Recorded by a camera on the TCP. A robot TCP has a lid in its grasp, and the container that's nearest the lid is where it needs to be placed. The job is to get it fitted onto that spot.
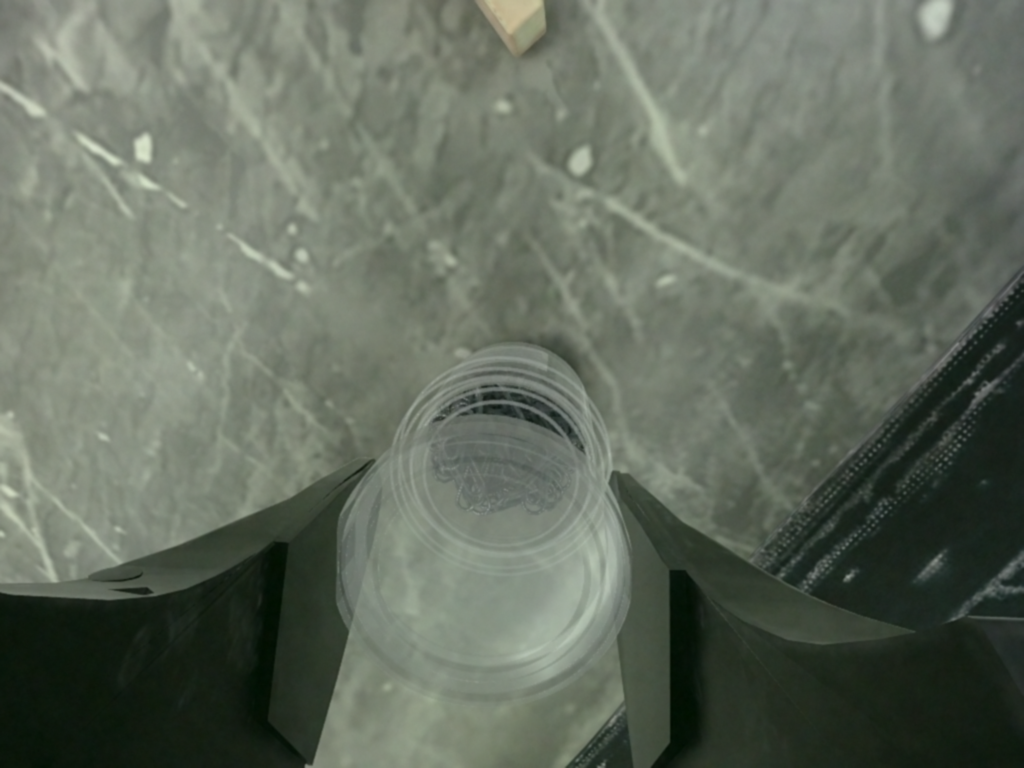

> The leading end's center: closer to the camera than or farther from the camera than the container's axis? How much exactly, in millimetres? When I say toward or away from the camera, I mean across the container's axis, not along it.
2.1 mm farther
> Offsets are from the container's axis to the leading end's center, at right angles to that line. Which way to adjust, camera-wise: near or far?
Near.
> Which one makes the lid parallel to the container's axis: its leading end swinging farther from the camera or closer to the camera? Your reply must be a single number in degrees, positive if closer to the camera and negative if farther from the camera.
3
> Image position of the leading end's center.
(485, 548)
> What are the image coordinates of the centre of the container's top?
(499, 477)
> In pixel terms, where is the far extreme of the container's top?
(482, 557)
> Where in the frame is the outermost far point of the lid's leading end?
(459, 667)
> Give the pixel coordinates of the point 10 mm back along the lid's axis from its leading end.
(481, 572)
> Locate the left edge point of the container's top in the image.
(409, 457)
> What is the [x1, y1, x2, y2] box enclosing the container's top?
[408, 387, 593, 559]
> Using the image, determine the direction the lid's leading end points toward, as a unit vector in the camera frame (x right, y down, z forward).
[0.04, -0.21, 0.98]
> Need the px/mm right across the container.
3.8
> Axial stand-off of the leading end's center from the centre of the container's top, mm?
32.3 mm
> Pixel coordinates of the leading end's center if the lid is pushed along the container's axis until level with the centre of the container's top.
(499, 484)
